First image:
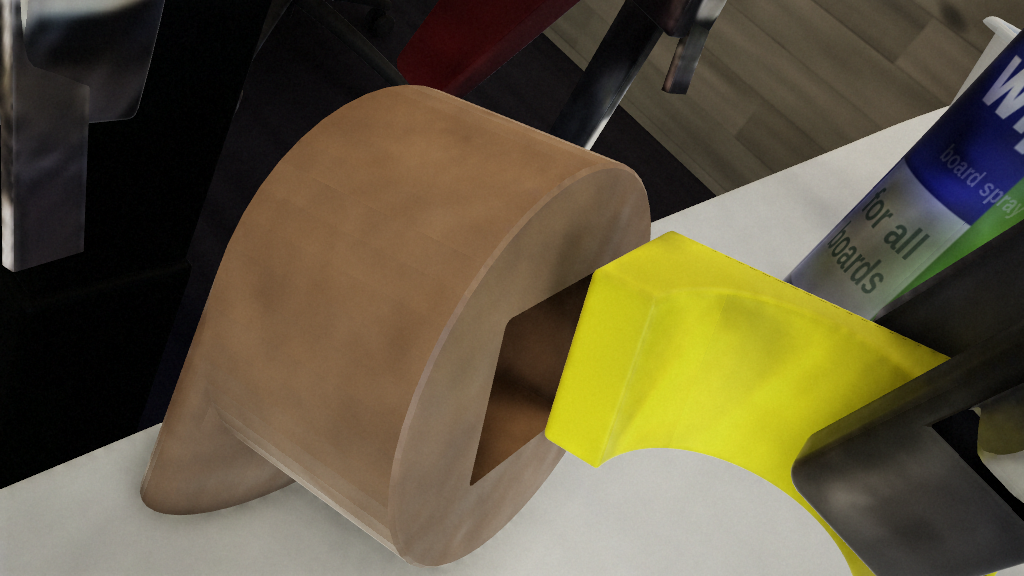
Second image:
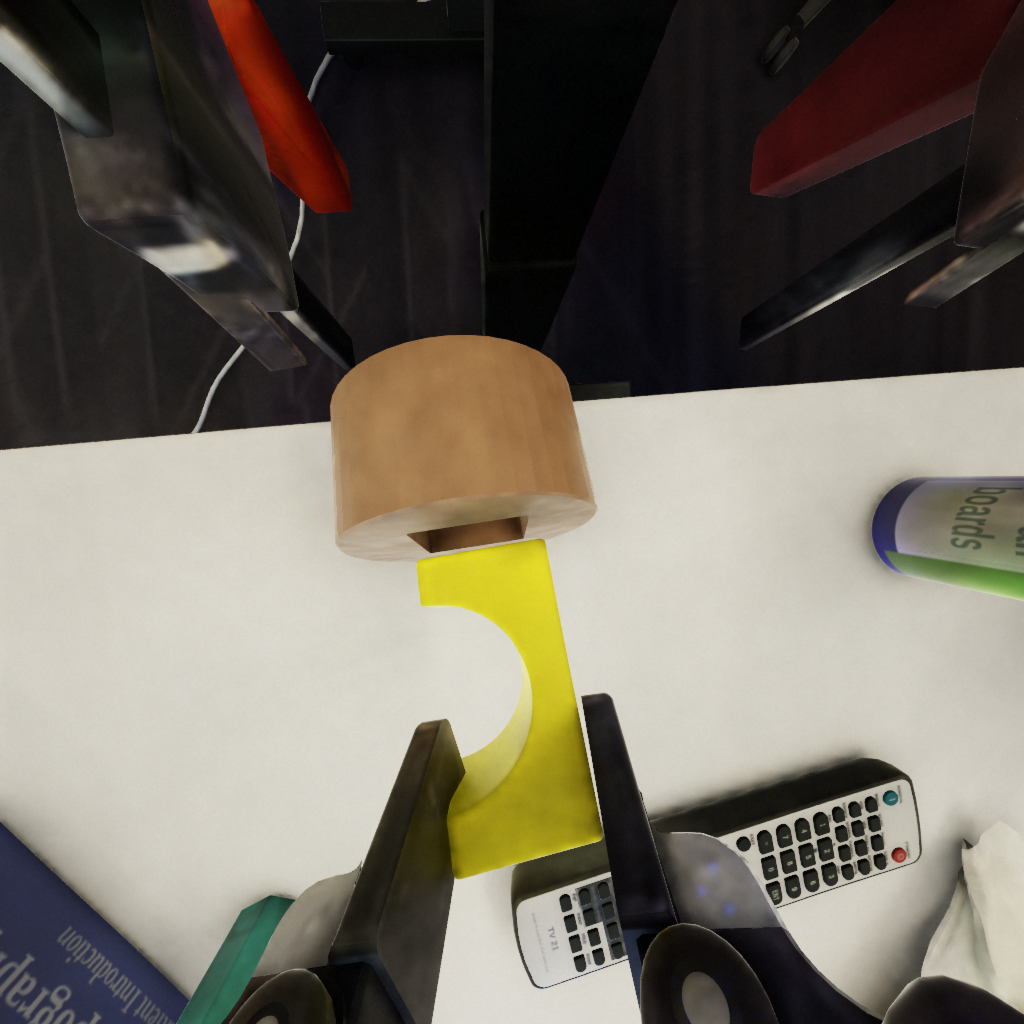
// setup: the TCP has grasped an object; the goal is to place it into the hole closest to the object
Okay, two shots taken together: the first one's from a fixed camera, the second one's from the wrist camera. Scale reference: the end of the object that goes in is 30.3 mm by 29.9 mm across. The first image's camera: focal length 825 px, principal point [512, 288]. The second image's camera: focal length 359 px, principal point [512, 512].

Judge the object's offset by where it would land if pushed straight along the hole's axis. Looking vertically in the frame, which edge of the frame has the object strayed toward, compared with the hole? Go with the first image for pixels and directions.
The top edge
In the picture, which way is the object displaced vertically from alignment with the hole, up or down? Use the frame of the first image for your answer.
Up
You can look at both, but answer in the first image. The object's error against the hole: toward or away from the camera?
Toward
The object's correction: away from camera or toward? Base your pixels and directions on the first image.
Away from the camera.
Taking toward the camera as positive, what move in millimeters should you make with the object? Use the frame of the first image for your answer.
-5 mm
